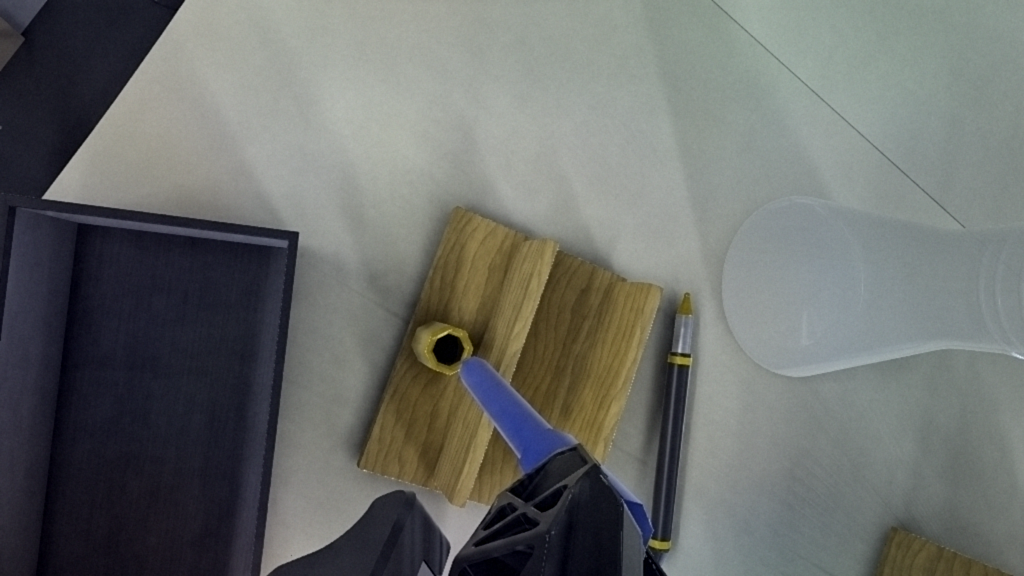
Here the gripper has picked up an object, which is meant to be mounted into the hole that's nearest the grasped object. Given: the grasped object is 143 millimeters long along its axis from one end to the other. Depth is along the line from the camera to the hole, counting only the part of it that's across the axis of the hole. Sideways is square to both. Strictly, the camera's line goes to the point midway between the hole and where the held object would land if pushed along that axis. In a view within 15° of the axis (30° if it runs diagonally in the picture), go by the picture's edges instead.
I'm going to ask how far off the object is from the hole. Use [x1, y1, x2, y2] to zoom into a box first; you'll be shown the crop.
[410, 310, 520, 420]
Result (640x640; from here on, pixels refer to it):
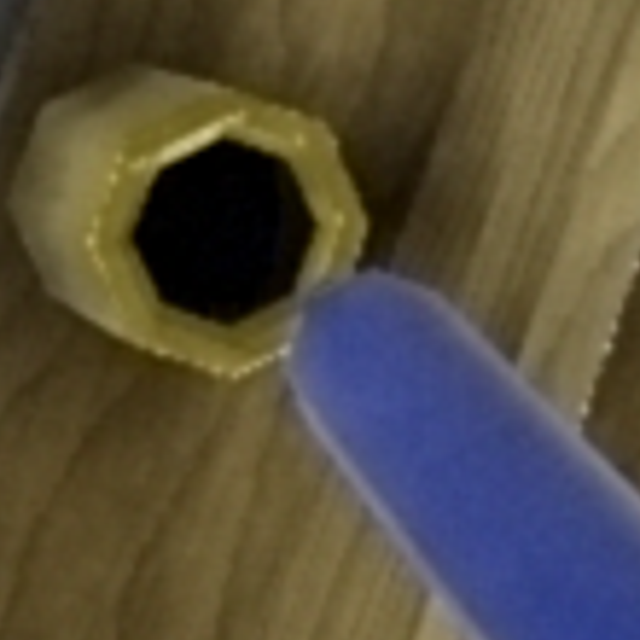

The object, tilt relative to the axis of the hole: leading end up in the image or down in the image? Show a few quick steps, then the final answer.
Leading end at (324, 301)
50 mm back along its center line: (514, 522)
If it were straight, that would be at (573, 420)
The difference has a component of 117.1 px down in the image
At about 19.87 px/mm, that's 117.1 / 19.87 = 5.9 mm
Its rear end leans asin(5.9 / 50) = 7° that way, so its leading end points up in the image
=> up

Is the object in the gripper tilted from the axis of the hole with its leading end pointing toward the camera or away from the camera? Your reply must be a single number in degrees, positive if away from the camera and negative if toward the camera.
1

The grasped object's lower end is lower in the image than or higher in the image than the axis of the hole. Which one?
lower

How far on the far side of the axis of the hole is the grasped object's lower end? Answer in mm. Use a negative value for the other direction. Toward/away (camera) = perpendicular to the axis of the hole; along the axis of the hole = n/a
6.7

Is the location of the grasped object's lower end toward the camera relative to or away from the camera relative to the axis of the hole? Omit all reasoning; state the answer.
away

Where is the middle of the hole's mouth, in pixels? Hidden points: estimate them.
(229, 233)

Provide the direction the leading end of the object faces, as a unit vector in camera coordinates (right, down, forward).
[-0.26, -0.12, 0.96]

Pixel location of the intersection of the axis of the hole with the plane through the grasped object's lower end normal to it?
(240, 238)

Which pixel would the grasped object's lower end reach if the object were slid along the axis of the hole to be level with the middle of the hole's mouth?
(312, 295)

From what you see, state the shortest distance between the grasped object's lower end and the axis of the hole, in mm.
6.8 mm
